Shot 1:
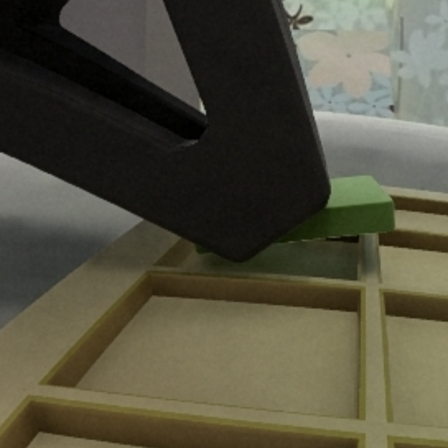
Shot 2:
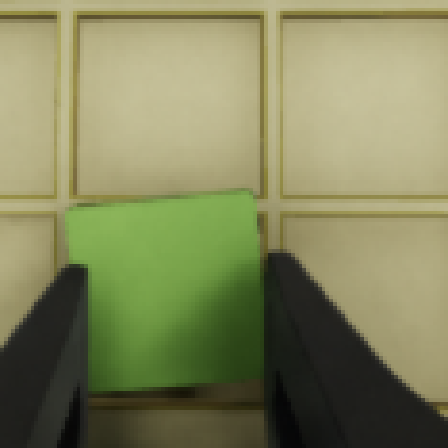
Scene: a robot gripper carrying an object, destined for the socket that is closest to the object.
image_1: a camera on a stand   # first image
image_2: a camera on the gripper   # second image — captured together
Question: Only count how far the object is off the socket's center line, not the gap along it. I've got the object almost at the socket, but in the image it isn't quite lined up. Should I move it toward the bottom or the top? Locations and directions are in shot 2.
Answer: bottom
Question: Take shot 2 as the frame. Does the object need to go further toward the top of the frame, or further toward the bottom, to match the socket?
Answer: Further toward the bottom
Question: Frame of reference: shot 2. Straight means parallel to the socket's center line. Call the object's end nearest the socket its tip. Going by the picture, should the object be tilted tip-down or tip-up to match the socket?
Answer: tip-down
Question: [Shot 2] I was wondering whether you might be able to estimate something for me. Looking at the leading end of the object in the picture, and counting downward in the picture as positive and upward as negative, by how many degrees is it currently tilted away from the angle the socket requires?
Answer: -10°
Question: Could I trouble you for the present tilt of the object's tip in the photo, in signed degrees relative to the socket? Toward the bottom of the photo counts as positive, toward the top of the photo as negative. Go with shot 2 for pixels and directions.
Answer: -10°
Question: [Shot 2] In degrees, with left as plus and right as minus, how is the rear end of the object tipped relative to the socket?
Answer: +2°
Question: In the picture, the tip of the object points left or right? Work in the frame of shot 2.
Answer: right
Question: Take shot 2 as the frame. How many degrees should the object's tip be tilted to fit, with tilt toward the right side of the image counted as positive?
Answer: -2°
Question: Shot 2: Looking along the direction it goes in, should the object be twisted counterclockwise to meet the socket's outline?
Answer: No.
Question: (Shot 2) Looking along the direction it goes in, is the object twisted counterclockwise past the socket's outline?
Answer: Yes.
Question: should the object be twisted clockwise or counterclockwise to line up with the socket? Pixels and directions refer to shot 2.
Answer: clockwise
